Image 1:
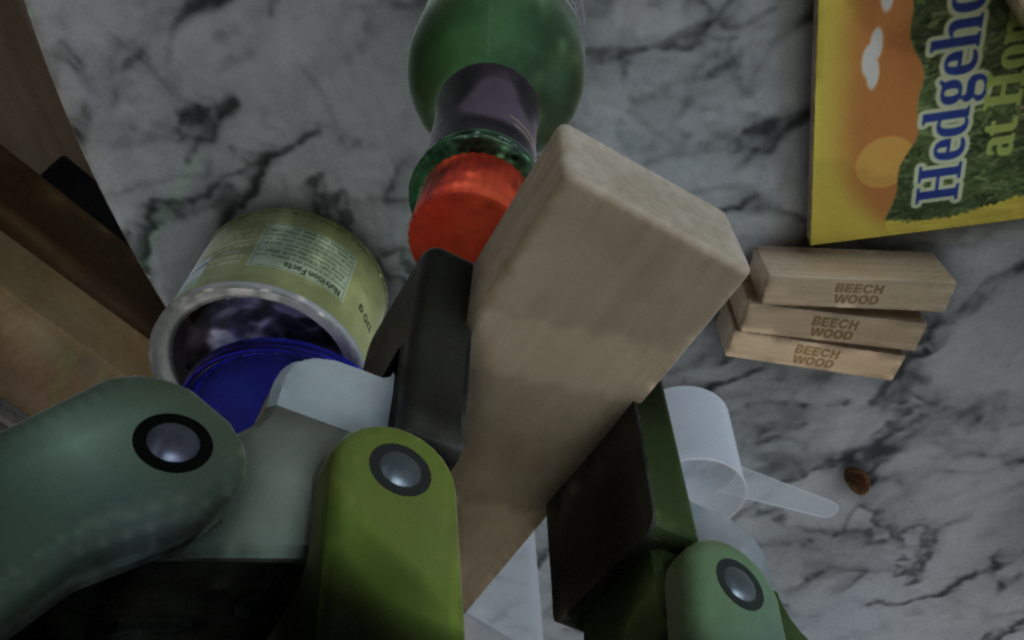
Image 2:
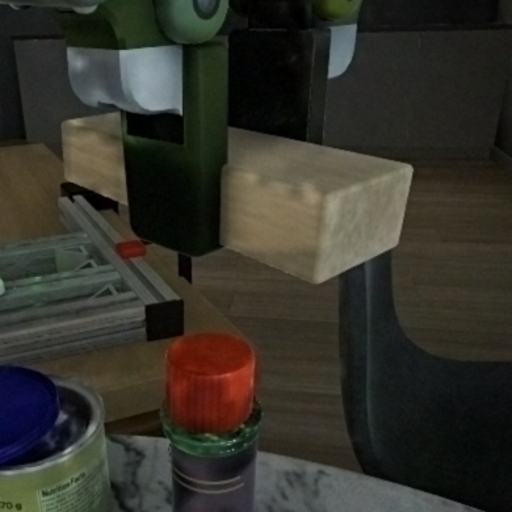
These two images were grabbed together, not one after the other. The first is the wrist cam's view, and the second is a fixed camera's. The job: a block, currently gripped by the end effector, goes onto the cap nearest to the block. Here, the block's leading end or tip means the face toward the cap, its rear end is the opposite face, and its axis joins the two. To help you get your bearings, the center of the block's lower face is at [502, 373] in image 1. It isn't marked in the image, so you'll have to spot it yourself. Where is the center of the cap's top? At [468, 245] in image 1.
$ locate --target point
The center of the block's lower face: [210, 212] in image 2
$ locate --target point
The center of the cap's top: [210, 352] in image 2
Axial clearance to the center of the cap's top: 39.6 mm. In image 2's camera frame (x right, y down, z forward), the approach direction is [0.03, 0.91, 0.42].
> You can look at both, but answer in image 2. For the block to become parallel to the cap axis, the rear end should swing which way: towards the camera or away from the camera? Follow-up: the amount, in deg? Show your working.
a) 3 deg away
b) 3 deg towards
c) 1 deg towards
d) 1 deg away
If it were straight, the block would be seen about 73° from end-on
It's seen about 70° from end-on
Its rear end leans 73 - 70 = 3° towards the camera, so its leading end points away from the camera
So: a

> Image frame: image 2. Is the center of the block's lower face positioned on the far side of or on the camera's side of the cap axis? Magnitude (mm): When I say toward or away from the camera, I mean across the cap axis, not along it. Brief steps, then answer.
Image 2: leading end at [210, 212], cap at [210, 352]
Image 1: leading end at [502, 373], cap at [468, 245]
Let g be the gap along the axis, d the offset away from image 2's camera, and s the offset to the right in image 2
s ≈ 0.2 mm
In image 2 it looks 29.8 mm out along the axis: 0.86 g + 0.51 d = 29.8
In image 1 it looks 7.6 mm across the axis (right is positive): -0.9 d - 0.43 s = 7.6
Solving: g = 39.7 mm, d = -8.5 mm
So: 8.5 mm to the camera's side

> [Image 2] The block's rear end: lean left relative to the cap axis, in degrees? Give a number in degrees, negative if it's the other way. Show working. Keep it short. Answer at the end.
Leading end at [210, 212]
10 mm back along its center line: [210, 167]
If it were straight, that would be at [209, 166]
The difference has a component of 1.0 px right
At about 4.82 px/mm, that's 1.0 / 4.82 = 0.2 mm
Its rear end leans asin(0.2 / 10) = 1° that way, so its leading end points left
So: -1
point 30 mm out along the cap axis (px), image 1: [453, 344]
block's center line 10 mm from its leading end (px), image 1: [501, 418]
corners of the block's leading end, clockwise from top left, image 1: [560, 118], [728, 209], [461, 551], [324, 501]
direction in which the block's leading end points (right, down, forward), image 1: [0.00, -0.57, 0.82]
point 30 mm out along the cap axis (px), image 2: [209, 241]
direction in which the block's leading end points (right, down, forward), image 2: [0.01, 0.89, 0.46]
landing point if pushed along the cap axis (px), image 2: [211, 370]
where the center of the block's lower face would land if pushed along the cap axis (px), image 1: [512, 234]

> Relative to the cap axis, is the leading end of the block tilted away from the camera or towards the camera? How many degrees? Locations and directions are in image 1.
2 deg away

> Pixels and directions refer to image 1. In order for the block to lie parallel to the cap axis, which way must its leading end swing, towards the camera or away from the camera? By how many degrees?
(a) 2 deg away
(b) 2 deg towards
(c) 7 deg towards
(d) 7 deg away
b

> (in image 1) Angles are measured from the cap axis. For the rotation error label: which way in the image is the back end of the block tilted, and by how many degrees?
Right, 2°
